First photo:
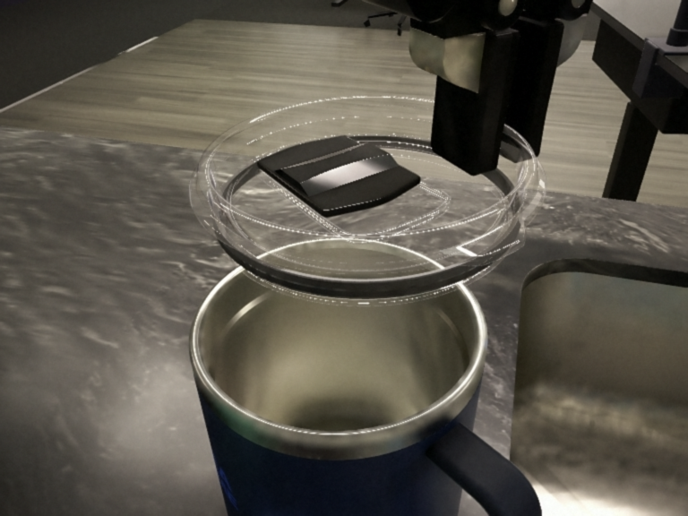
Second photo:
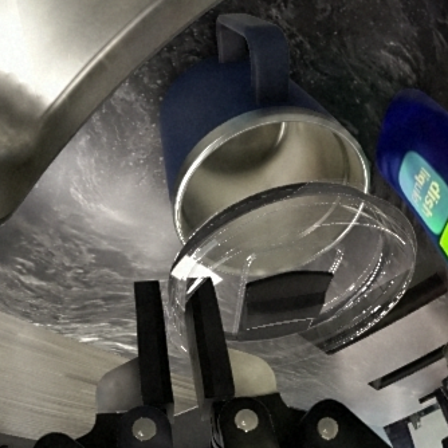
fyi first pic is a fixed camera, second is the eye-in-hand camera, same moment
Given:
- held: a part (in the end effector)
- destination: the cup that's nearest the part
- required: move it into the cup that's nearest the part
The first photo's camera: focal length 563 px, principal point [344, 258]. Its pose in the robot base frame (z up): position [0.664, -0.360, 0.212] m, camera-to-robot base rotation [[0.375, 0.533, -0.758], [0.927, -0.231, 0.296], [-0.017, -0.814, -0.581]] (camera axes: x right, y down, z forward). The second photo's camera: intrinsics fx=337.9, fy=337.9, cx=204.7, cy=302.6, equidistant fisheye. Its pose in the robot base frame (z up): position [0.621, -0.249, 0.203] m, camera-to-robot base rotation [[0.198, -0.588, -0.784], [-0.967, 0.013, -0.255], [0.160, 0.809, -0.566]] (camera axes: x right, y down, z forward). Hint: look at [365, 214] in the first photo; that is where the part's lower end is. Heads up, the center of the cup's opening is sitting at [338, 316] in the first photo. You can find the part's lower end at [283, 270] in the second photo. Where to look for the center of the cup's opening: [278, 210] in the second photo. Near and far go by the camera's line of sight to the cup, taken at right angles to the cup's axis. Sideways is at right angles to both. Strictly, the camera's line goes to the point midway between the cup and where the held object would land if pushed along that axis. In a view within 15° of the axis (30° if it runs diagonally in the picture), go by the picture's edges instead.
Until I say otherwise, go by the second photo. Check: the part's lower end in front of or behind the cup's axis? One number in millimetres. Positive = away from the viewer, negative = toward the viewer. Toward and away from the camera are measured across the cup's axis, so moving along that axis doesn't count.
-5.2
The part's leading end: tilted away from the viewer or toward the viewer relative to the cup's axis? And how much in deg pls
1° toward
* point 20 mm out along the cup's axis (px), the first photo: [336, 263]
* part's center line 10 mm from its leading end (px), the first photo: [365, 181]
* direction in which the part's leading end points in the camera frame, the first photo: [0.04, 0.82, 0.57]
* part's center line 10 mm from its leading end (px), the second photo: [291, 293]
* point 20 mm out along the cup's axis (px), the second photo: [293, 243]
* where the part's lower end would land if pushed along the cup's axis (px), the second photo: [258, 209]
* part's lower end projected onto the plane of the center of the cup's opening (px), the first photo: [365, 307]
